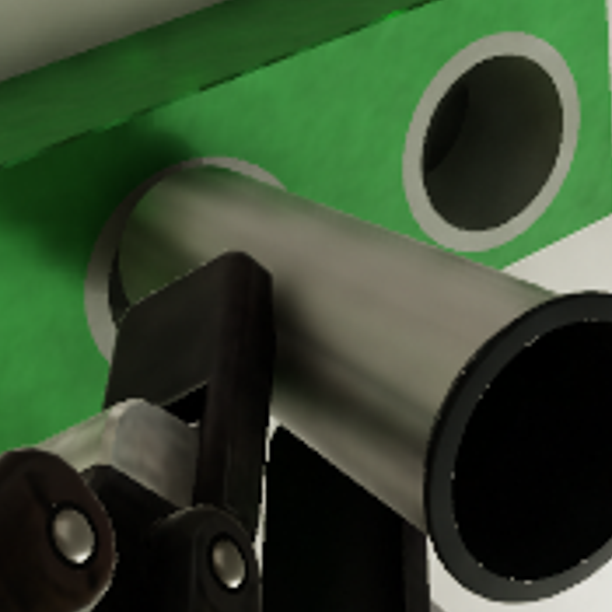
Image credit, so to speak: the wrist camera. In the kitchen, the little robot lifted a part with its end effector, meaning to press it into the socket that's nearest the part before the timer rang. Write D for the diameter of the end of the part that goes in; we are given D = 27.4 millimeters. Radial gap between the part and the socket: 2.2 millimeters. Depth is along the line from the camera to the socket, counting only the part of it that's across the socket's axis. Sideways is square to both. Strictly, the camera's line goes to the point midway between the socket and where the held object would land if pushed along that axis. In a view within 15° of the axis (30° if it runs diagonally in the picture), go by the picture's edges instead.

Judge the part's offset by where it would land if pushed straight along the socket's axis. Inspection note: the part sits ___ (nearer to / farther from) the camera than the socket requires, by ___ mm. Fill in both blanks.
Nearer to, 6.6 mm

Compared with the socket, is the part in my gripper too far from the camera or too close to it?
It's too close to the camera.

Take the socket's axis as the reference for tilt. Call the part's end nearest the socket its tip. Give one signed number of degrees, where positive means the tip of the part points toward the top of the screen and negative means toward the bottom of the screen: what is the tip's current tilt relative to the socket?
-3

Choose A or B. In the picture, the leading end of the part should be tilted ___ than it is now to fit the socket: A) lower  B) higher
B

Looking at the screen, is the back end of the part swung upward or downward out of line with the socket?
upward

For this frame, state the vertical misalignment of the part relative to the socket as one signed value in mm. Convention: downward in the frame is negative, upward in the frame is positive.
+3.1 mm

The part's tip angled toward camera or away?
away
